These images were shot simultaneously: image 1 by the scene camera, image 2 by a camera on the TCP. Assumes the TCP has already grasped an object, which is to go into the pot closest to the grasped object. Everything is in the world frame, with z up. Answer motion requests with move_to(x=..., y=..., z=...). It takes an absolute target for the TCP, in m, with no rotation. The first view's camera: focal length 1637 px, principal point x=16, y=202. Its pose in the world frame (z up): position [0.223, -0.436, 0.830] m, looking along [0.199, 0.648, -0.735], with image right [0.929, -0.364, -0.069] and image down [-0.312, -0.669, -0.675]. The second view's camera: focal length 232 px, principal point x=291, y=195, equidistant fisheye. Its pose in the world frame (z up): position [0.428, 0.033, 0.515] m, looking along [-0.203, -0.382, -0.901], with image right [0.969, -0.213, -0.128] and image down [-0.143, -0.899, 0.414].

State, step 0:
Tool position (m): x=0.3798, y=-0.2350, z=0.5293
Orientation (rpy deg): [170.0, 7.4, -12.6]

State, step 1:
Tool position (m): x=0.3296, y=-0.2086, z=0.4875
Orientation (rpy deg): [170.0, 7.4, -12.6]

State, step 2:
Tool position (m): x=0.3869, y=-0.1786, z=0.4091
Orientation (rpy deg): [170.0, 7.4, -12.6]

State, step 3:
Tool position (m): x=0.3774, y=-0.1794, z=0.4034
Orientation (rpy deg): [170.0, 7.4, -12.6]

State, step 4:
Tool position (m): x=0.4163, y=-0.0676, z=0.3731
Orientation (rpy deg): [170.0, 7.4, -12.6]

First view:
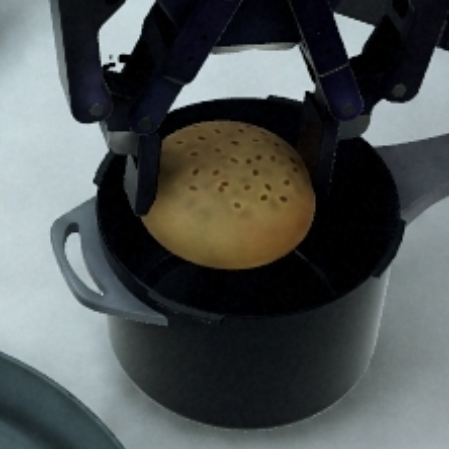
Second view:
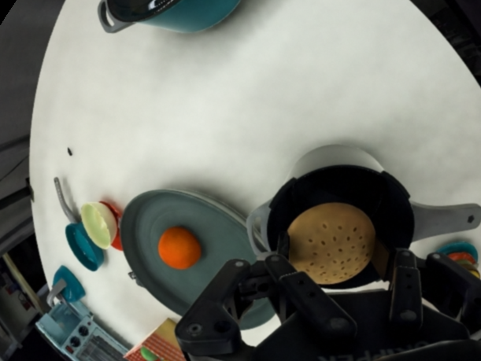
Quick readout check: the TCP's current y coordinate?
-0.0676
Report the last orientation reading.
[170.0, 7.4, -12.6]
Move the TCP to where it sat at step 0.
move_to(x=0.3798, y=-0.2350, z=0.5293)
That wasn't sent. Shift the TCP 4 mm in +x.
move_to(x=0.4203, y=-0.0676, z=0.3731)
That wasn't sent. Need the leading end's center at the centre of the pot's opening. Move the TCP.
move_to(x=0.4254, y=-0.0676, z=0.3691)
